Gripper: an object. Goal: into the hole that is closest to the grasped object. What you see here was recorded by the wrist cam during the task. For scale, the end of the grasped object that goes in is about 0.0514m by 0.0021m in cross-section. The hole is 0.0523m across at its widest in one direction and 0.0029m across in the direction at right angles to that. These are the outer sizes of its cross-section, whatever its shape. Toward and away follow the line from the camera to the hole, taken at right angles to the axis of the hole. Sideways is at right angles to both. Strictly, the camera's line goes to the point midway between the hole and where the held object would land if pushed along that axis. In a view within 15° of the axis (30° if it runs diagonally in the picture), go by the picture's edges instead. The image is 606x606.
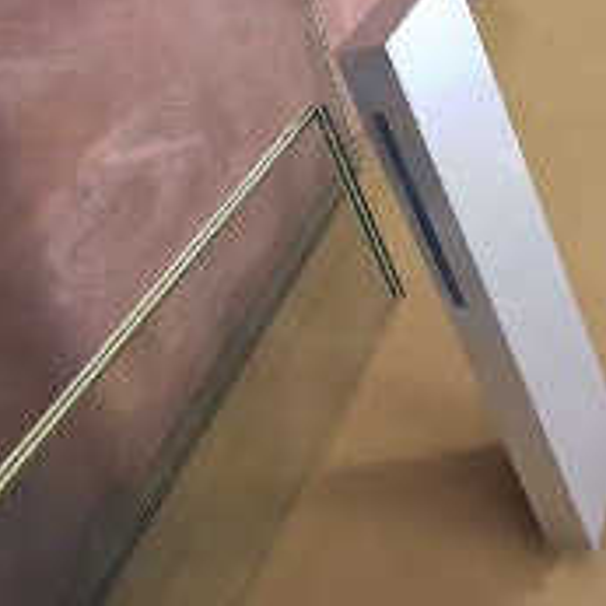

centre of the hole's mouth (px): [421, 214]
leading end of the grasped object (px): [363, 200]
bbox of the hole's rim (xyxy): [370, 112, 466, 307]
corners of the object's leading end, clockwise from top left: [315, 101], [323, 100], [407, 291], [399, 291]
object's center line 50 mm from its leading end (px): [252, 373]
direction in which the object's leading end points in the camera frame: [0.41, -0.51, 0.75]
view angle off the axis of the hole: 45°
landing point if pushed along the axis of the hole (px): [369, 190]
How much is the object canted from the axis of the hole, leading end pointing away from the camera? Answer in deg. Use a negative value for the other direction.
1
